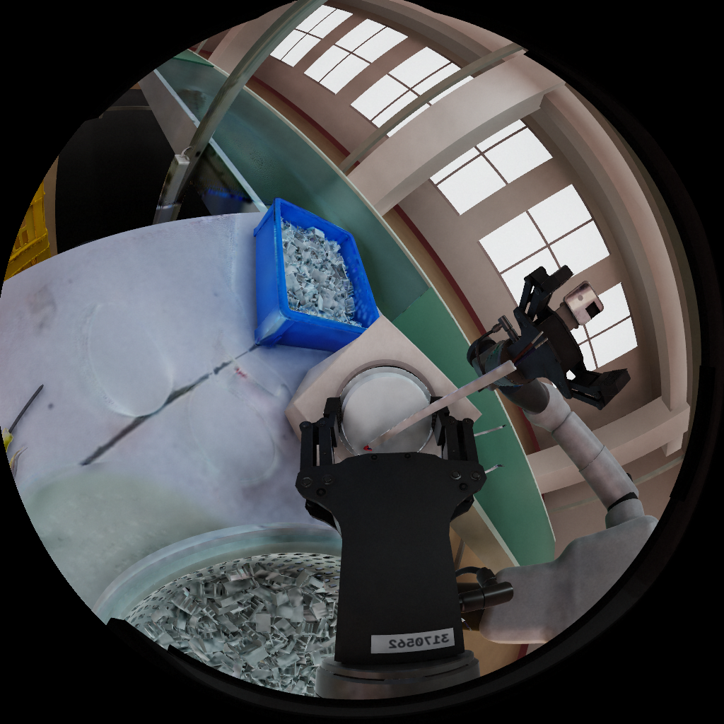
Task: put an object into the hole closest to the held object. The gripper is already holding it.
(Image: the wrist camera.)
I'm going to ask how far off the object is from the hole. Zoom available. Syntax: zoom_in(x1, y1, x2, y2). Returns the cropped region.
zoom_in(260, 300, 530, 570)
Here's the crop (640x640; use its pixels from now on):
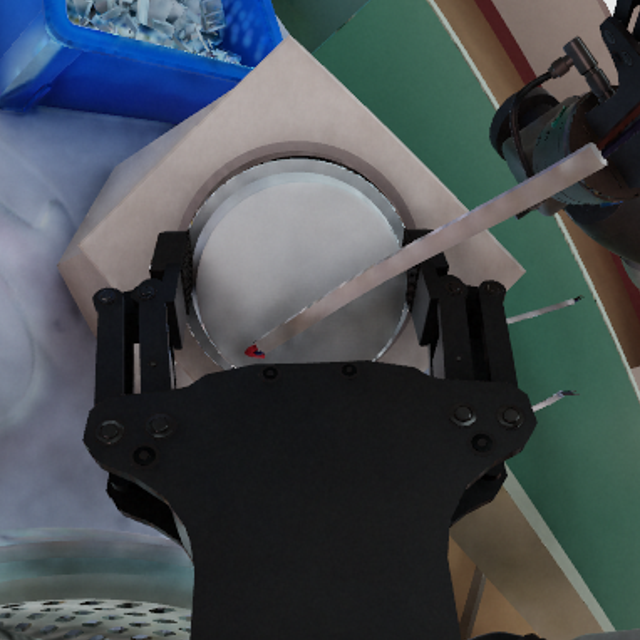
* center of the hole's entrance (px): (294,266)
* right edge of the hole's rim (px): (412,265)
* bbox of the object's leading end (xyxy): [177, 158, 413, 391]
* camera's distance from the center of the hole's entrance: 19.6 cm
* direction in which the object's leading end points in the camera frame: [0.01, 0.08, 1.00]

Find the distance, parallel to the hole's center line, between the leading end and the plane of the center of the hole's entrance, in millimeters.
Hard to tell when looking along the axis: about 0 to 20 mm. A look from the side would settle it.
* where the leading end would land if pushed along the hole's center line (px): (300,276)

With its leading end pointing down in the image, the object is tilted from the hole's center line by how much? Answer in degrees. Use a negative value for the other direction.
-4

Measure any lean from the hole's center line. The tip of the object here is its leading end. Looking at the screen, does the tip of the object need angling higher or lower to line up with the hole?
Lower

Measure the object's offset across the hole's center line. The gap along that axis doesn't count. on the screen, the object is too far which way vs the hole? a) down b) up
a

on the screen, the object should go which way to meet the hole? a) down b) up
b

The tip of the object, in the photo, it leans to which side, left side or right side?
left

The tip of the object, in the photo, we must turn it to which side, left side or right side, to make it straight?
right
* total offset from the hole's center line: 4 mm
